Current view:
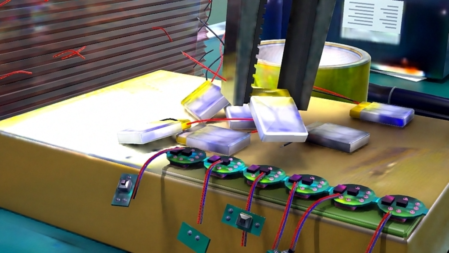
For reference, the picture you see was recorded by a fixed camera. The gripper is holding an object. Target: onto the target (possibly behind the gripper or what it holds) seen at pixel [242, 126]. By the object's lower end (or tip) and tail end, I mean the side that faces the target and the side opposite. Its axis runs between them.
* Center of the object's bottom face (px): (235, 80)
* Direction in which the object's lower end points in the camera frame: [-0.24, 0.71, 0.66]
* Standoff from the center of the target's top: 31 mm
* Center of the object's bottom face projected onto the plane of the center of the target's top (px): (233, 144)
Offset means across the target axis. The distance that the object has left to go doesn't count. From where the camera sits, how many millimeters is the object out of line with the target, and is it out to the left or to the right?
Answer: 4 mm, to the left
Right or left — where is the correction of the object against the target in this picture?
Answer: Right
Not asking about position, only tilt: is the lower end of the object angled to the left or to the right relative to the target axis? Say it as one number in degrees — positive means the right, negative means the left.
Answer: -13
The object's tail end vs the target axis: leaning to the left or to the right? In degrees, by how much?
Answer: Right, 13°
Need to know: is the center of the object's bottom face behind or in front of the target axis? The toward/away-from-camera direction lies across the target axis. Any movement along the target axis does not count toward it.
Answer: In front
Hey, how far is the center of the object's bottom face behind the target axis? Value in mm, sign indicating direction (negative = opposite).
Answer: -27
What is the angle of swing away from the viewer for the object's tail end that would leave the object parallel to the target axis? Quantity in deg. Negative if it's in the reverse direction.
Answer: 24
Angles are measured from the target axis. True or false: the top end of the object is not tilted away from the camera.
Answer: True
